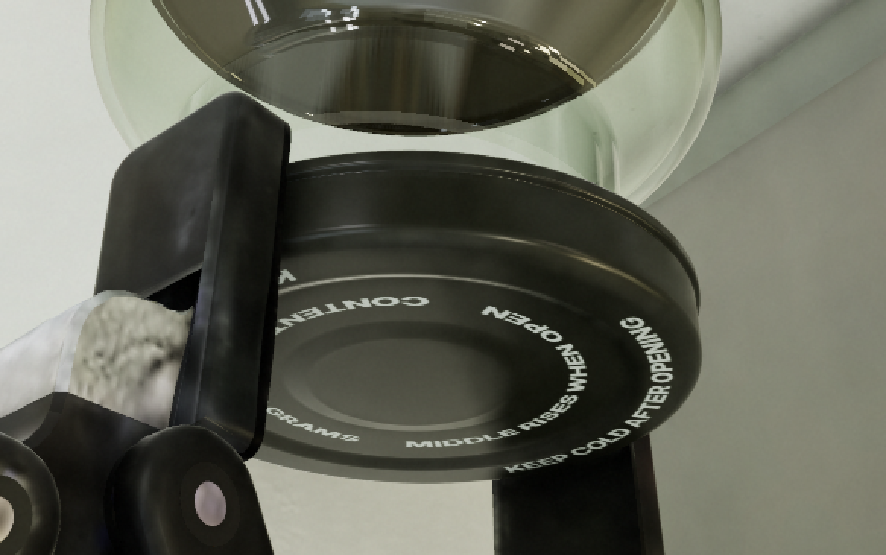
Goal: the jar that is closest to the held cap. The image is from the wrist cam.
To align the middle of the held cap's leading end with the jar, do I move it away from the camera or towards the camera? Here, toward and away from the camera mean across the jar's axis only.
Away
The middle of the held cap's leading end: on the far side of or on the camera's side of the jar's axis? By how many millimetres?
3.6 mm to the camera's side
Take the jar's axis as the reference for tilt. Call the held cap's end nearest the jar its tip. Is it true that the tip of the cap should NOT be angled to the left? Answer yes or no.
yes
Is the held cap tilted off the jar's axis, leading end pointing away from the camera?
No
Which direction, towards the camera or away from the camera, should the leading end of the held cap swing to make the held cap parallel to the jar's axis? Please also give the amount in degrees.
3° away
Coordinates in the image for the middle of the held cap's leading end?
(409, 311)
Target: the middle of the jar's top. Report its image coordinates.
(385, 263)
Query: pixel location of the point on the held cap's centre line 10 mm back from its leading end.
(409, 387)
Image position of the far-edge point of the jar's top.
(381, 374)
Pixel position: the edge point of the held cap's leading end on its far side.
(400, 421)
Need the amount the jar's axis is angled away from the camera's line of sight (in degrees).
57
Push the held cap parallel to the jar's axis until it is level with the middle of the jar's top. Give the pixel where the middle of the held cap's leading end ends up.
(412, 249)
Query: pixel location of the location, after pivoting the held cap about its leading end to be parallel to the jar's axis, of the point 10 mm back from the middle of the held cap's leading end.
(406, 385)
